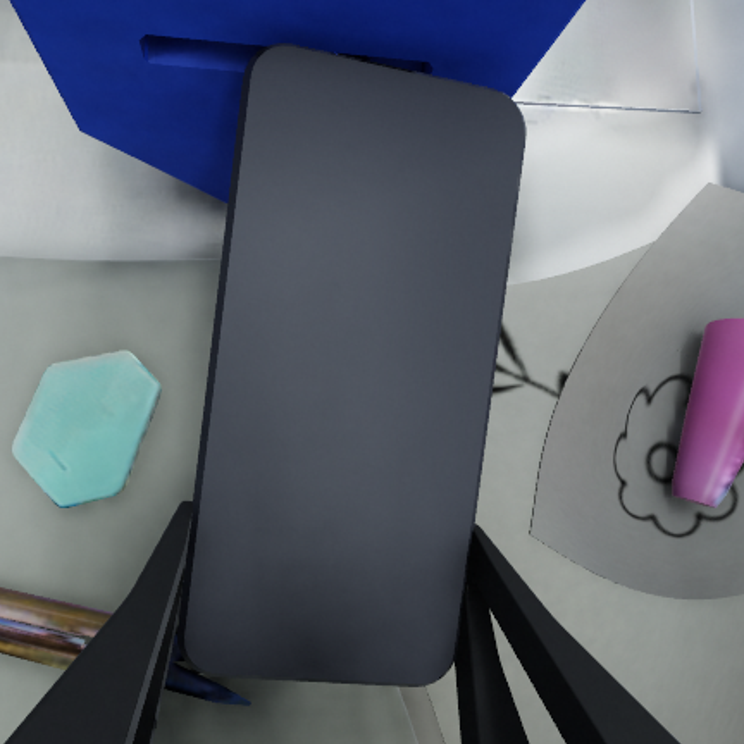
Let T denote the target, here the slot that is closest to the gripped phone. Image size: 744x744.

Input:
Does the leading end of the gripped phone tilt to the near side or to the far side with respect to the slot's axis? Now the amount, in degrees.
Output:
near side, 4 degrees

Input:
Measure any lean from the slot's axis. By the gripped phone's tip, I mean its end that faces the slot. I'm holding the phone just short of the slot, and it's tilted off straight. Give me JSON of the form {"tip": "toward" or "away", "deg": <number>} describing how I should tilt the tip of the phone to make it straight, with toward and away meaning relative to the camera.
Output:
{"tip": "away", "deg": 4}

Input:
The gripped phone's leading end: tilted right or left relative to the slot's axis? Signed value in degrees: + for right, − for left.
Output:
7

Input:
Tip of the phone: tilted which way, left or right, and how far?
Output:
7° to the right

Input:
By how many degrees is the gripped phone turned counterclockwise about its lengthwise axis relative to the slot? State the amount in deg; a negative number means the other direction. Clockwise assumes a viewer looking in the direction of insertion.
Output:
-1

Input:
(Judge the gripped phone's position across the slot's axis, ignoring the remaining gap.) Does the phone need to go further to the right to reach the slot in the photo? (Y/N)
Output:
N

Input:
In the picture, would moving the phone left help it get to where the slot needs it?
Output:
Yes

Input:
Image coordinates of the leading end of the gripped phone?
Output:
x=392, y=73

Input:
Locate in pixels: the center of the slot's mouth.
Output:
x=290, y=62

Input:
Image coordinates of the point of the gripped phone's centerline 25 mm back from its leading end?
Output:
x=380, y=170

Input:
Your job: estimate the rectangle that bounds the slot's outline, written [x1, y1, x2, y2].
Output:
[139, 36, 431, 86]

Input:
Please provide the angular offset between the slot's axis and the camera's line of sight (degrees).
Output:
52 degrees

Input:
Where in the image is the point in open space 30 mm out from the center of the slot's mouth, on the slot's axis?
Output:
x=289, y=174

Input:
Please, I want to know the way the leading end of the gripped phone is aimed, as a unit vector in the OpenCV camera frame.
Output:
[0.12, -0.99, -0.03]

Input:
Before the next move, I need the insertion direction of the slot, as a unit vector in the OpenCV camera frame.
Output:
[0.00, -1.00, 0.04]

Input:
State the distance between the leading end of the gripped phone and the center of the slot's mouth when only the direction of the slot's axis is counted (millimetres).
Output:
3.7 mm

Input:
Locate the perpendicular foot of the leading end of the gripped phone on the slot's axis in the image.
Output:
x=290, y=76

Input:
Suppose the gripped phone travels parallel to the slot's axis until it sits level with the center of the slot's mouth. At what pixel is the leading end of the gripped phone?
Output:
x=392, y=59

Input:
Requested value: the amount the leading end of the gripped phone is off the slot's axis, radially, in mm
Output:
26.6 mm
